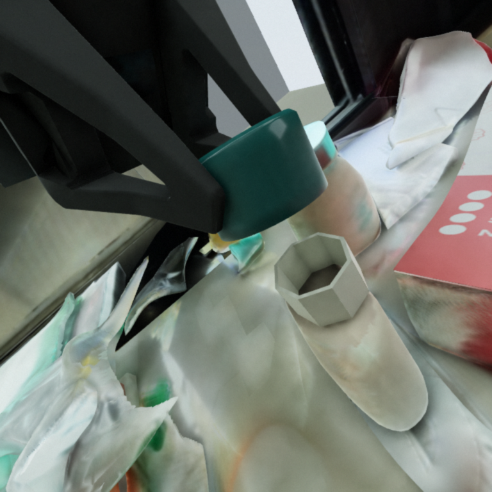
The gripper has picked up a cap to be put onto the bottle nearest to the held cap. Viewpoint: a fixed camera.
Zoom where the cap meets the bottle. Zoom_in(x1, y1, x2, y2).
zoom_in(140, 80, 400, 340)
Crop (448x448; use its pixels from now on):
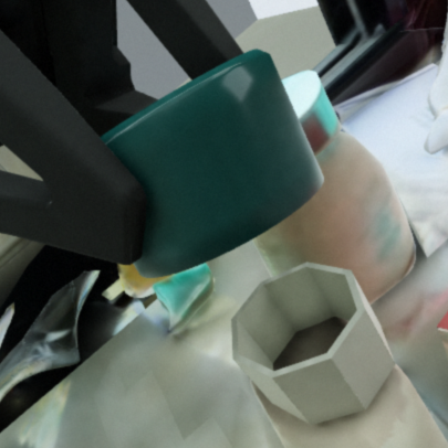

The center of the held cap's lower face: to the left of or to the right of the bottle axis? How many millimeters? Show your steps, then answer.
Bottom at (226,222), bottle at (291,314)
Gap along the axis ≈ 26.3 mm
Pushed straight on, it lands at (289,314)
Its miss has a component of 1.2 px left
Scale that way ≈ 4.89 px/mm
Offset = 1.2 / 4.89 = 0.2 mm
=> 0.2 mm left

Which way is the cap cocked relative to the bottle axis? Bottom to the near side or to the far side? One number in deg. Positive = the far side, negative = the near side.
-17

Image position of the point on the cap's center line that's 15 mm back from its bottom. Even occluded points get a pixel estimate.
(185,145)

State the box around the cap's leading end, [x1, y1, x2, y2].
[139, 172, 324, 277]

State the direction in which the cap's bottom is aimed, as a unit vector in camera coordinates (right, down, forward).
[0.48, 0.83, 0.28]

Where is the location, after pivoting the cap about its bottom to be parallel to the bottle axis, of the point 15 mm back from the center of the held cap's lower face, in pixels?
(179,154)

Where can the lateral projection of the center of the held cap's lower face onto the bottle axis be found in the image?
(227,222)
